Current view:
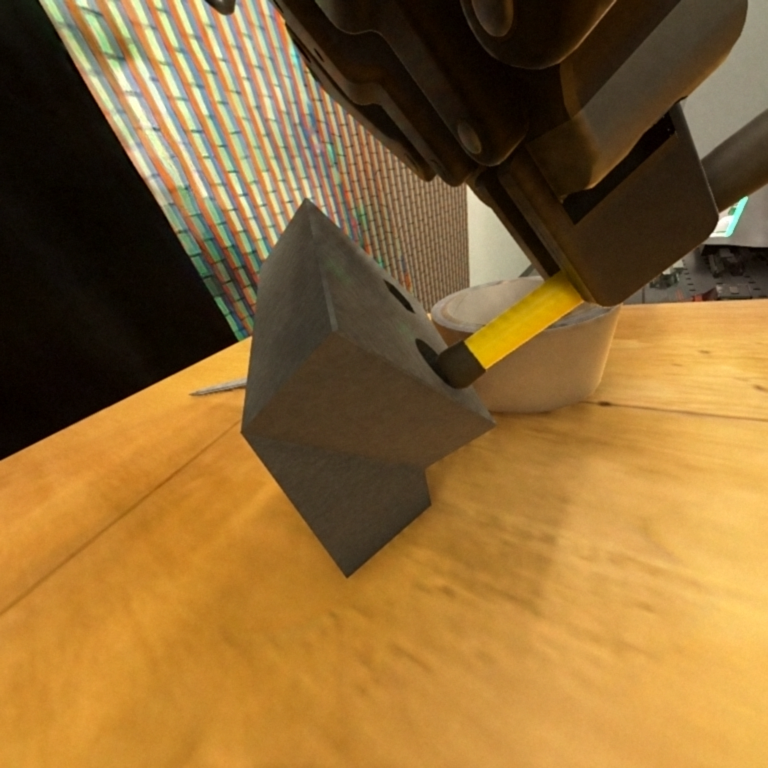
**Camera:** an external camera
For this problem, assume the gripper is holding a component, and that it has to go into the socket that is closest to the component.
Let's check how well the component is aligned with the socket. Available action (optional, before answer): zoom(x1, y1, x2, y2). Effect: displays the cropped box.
zoom(360, 230, 610, 480)
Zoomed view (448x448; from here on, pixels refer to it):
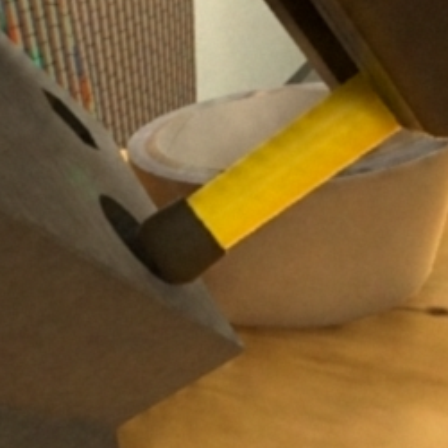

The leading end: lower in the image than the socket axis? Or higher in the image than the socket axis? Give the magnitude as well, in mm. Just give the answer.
lower, 4.5 mm

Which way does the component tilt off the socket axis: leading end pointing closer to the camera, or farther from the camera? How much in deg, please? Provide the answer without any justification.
closer, 4 deg

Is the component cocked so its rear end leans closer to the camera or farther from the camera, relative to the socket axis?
farther

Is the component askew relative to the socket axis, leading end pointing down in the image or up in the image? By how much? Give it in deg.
up, 2 deg
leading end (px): [157, 258]
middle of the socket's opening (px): [137, 238]
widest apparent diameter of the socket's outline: 116 px
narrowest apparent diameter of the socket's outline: 26 px
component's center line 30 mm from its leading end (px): [338, 129]
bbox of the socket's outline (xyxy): [98, 194, 174, 285]
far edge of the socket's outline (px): [147, 232]
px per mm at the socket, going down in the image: 6.2
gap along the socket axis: 0.6 mm
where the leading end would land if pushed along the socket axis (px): [154, 260]
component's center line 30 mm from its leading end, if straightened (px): [337, 122]
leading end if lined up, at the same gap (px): [140, 236]
